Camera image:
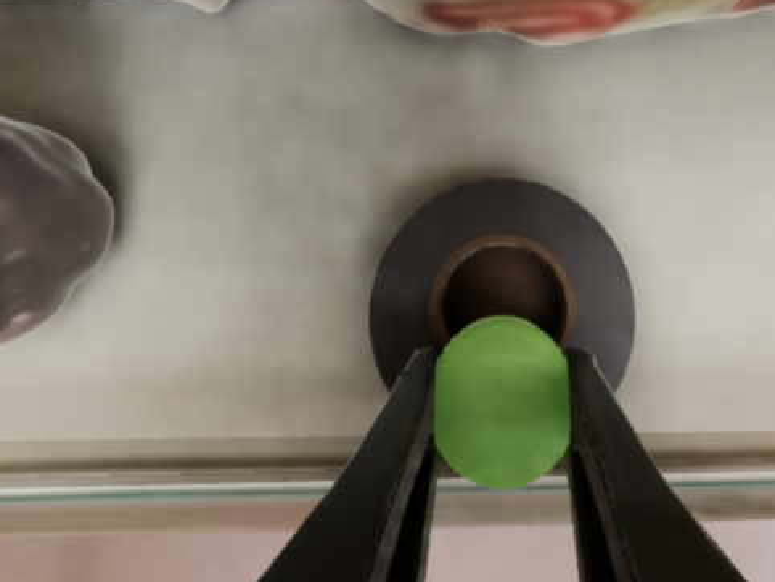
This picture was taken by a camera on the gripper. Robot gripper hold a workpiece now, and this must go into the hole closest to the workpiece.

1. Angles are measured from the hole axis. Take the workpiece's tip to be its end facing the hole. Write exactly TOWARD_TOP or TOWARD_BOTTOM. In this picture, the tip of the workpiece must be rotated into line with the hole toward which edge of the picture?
TOWARD_TOP
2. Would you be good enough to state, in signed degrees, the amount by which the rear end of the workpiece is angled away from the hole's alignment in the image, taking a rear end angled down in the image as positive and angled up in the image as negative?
-3°
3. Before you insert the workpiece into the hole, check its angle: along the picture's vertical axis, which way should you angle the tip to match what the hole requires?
Up
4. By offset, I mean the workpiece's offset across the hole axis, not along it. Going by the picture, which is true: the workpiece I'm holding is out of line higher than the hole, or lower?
lower
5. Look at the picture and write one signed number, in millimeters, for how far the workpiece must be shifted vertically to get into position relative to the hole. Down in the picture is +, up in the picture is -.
-16 mm
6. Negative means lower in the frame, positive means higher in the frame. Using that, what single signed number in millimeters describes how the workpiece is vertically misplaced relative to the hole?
-16 mm
